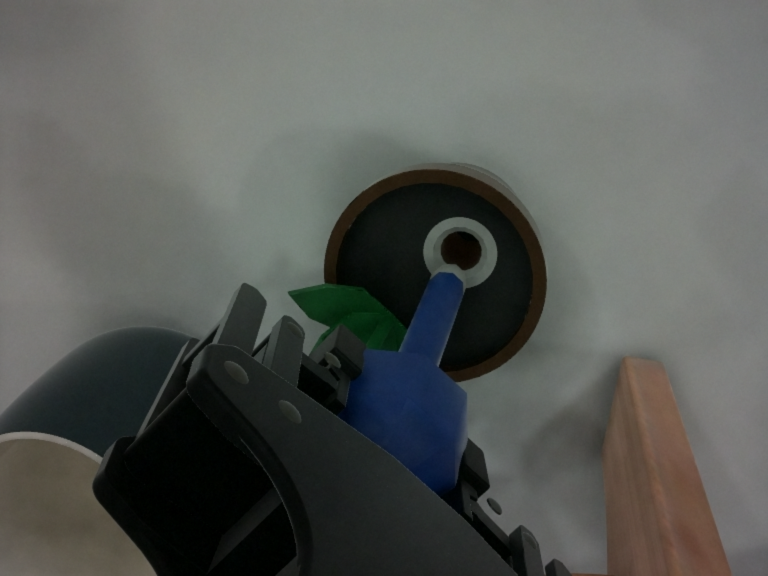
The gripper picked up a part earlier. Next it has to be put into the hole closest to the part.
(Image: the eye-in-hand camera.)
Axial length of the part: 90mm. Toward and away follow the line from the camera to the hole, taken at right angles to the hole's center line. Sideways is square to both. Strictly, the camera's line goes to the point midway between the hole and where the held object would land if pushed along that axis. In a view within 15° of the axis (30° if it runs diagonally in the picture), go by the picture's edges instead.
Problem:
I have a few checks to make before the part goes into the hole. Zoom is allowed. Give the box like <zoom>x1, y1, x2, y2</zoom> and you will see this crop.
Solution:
<zoom>390, 210, 550, 370</zoom>
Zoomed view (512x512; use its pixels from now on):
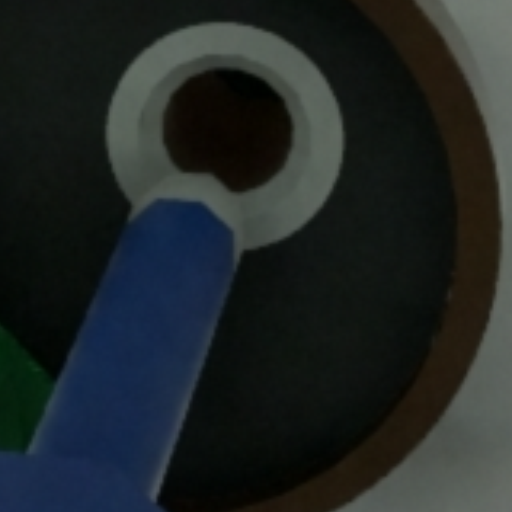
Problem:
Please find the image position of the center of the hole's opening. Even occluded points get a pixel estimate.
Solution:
(223, 138)
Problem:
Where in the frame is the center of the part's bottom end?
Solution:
(194, 212)
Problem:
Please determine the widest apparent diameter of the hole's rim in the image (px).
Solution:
163
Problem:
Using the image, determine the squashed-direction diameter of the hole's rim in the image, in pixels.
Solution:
154
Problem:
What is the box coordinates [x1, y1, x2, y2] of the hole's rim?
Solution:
[144, 60, 304, 215]
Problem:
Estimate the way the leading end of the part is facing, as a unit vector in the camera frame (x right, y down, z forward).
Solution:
[0.25, -0.48, 0.84]
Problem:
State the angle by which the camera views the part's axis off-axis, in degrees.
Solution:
30.0
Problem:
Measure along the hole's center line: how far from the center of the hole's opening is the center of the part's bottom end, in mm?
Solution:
1.3 mm
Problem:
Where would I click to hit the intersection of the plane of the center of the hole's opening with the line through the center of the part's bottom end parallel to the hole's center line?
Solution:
(196, 208)
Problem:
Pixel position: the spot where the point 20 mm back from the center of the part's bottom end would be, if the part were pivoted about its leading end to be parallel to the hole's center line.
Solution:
(163, 282)
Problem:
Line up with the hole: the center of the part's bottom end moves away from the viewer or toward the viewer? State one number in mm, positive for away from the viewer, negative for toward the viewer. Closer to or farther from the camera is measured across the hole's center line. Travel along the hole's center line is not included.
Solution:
-7.3
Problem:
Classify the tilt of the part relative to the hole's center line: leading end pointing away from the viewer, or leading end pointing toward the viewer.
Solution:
toward
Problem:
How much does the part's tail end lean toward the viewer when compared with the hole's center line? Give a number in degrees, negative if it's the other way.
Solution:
-10.6
